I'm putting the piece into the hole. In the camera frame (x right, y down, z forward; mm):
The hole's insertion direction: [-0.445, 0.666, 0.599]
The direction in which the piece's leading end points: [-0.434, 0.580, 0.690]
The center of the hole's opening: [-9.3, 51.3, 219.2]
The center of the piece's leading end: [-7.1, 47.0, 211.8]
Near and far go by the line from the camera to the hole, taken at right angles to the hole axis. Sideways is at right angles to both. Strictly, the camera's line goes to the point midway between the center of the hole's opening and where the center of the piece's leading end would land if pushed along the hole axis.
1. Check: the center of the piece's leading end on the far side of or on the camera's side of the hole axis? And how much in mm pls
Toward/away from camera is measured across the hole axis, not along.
camera's side, 3.0 mm
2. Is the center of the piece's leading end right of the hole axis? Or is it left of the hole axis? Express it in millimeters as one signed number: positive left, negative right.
0.2
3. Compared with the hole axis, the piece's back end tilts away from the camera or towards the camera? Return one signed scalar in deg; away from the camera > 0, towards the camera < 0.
-6
